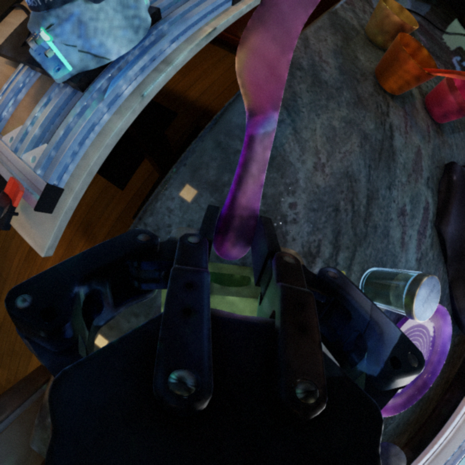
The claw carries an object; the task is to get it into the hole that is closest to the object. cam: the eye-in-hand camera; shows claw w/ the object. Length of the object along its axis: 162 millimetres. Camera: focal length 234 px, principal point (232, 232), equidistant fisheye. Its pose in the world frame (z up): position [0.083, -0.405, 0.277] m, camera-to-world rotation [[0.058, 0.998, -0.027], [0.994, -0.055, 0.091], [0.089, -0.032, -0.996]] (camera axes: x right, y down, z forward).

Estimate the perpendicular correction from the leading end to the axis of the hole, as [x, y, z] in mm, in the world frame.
[2.0, 3.6, 1.7]

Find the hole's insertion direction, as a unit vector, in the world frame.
[0.83, -0.21, -0.52]

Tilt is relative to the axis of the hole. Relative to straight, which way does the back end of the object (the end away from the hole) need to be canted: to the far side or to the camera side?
Far side

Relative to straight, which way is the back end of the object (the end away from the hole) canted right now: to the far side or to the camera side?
Camera side

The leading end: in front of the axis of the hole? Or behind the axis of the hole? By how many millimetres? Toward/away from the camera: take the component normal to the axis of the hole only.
behind, 1.5 mm
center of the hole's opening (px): (230, 280)
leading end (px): (229, 256)
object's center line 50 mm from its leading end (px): (246, 185)
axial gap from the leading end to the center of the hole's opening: 17.0 mm
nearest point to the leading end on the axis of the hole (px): (235, 259)
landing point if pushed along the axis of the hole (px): (224, 277)
